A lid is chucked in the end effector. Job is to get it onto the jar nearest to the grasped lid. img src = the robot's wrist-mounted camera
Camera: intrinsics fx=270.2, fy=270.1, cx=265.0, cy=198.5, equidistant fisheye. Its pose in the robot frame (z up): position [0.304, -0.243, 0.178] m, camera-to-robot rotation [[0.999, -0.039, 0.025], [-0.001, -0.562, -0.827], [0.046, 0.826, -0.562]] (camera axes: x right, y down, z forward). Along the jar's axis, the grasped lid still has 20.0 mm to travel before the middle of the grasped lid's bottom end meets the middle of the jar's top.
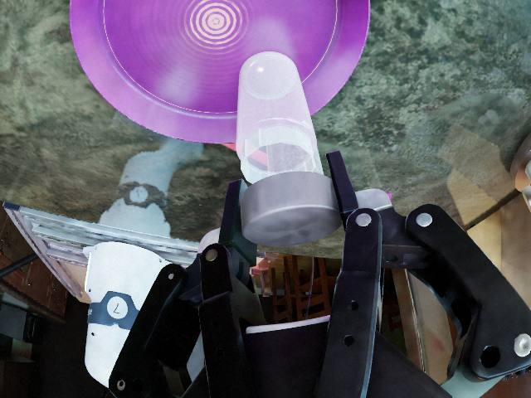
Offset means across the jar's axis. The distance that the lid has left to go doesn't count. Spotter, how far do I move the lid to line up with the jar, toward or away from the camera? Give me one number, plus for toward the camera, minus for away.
-2.3 mm

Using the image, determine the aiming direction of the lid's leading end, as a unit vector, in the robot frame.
[-0.05, 0.10, -0.99]

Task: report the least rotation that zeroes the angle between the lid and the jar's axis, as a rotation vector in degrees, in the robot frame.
[-6, -3, 0]

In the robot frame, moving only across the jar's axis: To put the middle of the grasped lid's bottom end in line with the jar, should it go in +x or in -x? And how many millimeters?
2.8 mm -x

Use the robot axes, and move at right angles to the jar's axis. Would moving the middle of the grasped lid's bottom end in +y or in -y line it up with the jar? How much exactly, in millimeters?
2.6 mm -y

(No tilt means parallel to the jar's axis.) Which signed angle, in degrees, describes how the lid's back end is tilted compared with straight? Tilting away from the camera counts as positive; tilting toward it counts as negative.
+6°

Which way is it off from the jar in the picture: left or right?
Right

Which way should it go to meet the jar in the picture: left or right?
Left

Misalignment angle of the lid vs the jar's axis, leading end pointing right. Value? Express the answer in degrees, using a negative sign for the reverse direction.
-2

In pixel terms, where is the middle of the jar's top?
(278, 167)

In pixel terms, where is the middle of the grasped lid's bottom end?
(289, 198)

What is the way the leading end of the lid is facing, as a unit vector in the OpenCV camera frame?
[-0.10, -0.88, 0.47]

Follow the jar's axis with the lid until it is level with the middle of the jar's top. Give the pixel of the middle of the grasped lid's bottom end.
(284, 164)

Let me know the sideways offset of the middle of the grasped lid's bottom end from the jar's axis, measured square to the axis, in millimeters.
3.9
